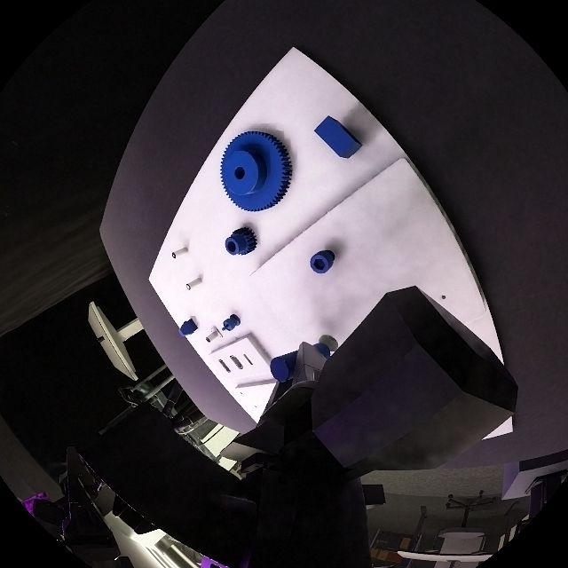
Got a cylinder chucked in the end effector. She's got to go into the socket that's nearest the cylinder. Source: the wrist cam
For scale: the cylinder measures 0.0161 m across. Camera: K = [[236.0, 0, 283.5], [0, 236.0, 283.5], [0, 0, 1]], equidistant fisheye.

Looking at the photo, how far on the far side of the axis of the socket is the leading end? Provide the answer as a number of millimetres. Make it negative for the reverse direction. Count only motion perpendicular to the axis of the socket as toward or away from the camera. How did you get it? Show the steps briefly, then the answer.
Leading end at (321, 352), socket at (328, 343)
Gap along the axis ≈ 12.4 mm
Pushed straight in, it lands at (328, 343)
Its miss has a component of 0.1 px to the near side
Scale that way ≈ 0.88 px/mm
Offset = 0.1 / 0.88 = 0.1 mm
Answer: -0.1

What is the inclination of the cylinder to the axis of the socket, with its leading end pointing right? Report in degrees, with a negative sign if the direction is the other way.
+18

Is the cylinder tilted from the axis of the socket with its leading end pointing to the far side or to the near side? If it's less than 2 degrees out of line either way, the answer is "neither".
Far side

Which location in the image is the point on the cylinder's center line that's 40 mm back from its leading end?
(288, 366)

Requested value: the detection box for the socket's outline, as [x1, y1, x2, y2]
[318, 334, 338, 351]

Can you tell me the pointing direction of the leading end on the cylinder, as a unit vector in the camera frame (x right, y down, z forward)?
[0.65, 0.01, 0.76]

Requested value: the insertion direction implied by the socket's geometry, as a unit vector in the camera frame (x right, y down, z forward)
[0.53, -0.41, 0.74]

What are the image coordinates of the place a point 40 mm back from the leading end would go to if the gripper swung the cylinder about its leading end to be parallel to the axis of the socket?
(296, 389)
